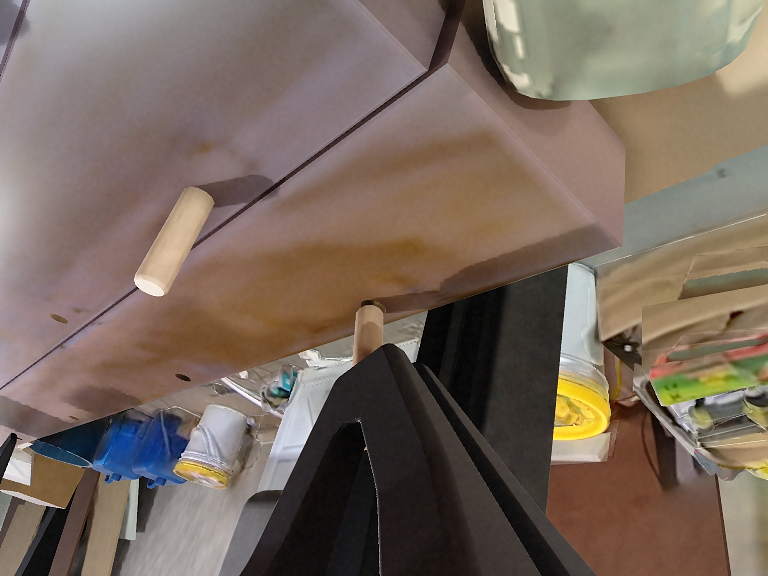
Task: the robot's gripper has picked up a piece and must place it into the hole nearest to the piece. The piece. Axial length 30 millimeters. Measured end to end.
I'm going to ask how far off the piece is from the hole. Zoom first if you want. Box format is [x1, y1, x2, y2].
[330, 280, 440, 390]
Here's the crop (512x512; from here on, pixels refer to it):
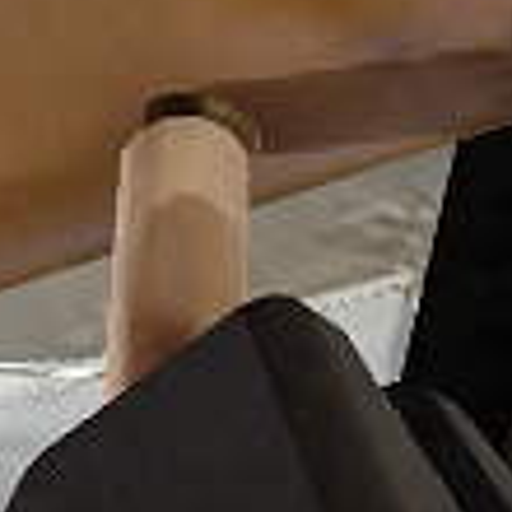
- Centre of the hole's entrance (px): (201, 127)
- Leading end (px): (185, 153)
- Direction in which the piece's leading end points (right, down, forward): [0.02, -0.69, 0.73]
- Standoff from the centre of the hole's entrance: 1.7 mm
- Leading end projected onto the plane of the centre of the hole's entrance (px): (195, 121)
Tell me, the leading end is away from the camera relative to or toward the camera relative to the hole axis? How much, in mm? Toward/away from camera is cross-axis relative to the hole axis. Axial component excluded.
Toward, 0.4 mm
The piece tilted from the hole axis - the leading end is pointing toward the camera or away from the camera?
Away
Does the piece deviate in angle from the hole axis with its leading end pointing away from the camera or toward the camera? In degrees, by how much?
Away, 16°
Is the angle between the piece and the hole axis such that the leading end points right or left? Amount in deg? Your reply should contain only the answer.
Left, 10°
